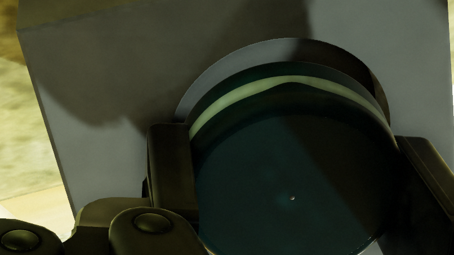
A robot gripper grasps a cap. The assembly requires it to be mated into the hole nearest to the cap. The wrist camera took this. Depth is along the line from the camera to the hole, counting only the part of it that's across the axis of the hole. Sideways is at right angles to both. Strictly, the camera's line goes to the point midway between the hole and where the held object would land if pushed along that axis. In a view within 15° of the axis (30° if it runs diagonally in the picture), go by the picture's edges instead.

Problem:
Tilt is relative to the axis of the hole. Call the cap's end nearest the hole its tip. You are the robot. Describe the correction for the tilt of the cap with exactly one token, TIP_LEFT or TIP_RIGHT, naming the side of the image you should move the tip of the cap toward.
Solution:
TIP_LEFT
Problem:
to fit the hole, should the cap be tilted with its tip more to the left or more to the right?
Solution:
left
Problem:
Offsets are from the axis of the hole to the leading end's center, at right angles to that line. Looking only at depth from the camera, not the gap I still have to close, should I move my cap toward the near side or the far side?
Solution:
Toward the far side.
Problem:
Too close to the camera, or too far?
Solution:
Too close.
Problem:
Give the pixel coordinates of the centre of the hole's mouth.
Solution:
(279, 140)
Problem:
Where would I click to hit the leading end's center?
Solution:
(281, 151)
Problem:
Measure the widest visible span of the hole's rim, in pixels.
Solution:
226 px
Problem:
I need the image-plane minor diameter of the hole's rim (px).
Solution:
188 px
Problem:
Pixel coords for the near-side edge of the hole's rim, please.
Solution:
(238, 49)
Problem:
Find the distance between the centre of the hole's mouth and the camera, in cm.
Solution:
17.6 cm
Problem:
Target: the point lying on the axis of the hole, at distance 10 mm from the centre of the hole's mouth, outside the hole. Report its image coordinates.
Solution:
(291, 166)
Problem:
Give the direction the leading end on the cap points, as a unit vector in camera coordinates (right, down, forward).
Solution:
[0.05, -0.51, 0.86]
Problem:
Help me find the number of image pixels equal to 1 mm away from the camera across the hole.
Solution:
4.2
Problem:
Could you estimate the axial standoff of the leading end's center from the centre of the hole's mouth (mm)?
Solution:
5.1 mm
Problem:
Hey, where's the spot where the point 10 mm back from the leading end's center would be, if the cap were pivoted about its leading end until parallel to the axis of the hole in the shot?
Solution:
(294, 179)
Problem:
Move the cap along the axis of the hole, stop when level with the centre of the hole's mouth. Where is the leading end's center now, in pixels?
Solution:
(275, 138)
